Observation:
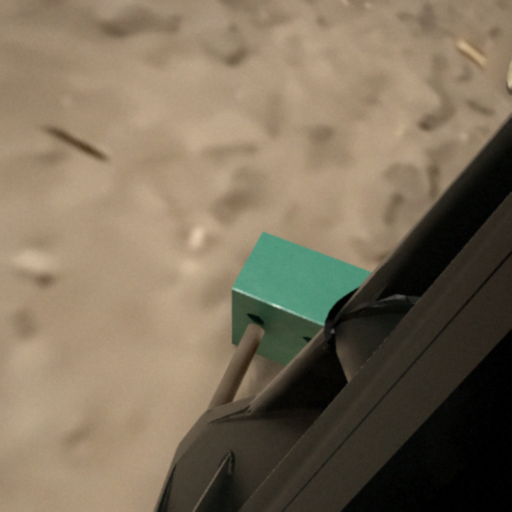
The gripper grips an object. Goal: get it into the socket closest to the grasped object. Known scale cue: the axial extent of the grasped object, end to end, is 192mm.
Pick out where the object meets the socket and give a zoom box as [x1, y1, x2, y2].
[210, 290, 310, 390]
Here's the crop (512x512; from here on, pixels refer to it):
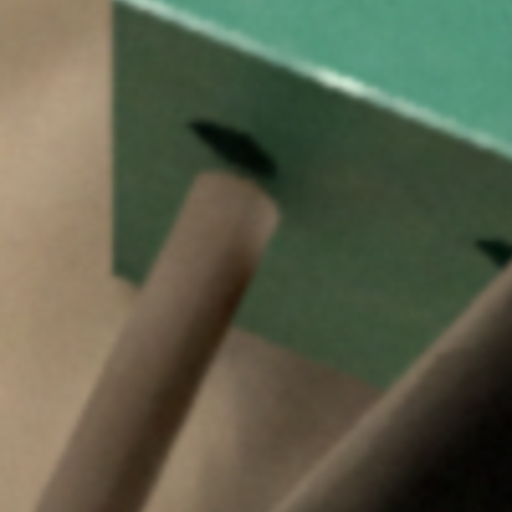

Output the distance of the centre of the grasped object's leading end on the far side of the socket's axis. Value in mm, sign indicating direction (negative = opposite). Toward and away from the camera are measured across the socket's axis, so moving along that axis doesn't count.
3.0

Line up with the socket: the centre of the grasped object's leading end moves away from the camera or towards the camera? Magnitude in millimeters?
Towards, 3.0 mm

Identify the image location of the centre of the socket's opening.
[232, 146]

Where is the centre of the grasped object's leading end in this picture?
[246, 194]

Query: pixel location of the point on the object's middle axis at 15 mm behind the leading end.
[125, 446]

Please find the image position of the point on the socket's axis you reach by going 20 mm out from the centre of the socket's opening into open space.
[56, 495]

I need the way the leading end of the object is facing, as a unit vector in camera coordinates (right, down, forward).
[0.39, -0.72, 0.57]

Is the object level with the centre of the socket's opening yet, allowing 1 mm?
Yes

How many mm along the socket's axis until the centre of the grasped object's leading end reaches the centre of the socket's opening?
0.6 mm

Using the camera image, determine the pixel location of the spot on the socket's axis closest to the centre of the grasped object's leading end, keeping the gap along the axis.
[227, 155]

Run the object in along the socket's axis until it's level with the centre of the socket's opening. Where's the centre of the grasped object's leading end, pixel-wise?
[251, 185]

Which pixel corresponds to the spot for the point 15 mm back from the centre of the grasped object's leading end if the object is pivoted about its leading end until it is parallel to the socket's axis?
[119, 450]
